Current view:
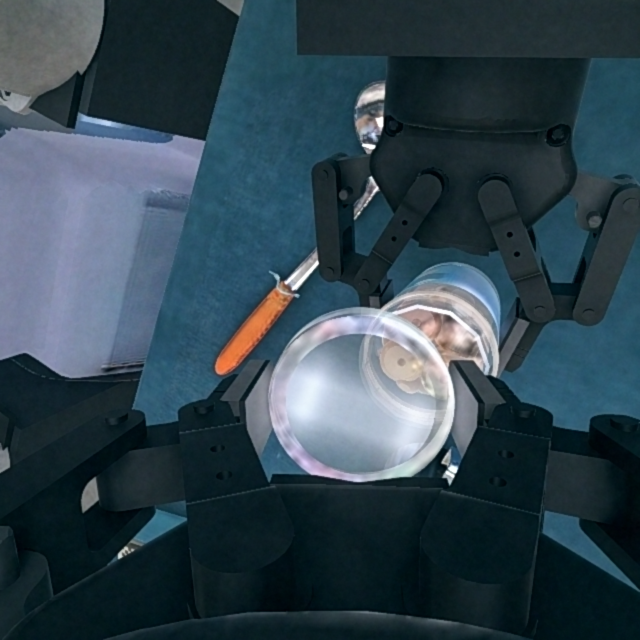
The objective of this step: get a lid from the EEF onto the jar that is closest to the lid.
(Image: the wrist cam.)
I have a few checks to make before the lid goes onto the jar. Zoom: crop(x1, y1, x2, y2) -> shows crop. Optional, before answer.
crop(220, 160, 580, 520)
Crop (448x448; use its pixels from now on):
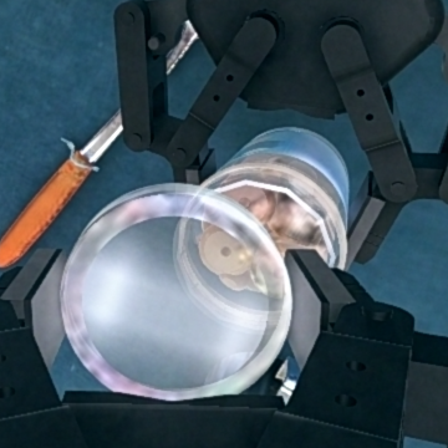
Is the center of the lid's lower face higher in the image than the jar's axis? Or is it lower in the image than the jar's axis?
Higher
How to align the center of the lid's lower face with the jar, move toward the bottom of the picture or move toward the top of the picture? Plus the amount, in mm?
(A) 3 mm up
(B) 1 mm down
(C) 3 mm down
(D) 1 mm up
C
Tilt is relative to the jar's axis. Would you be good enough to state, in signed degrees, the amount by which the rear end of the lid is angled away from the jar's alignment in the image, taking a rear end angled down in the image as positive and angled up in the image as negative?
-2°
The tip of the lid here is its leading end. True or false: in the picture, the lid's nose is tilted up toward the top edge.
False
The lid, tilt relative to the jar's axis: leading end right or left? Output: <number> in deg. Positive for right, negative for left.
-15
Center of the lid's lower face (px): [174, 289]
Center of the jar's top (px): [249, 257]
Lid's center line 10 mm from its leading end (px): [173, 304]
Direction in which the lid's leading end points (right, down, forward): [0.10, -0.20, 0.97]
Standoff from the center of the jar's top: 41 mm
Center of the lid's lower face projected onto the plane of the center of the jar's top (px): [209, 242]
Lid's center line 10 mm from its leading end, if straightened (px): [162, 304]
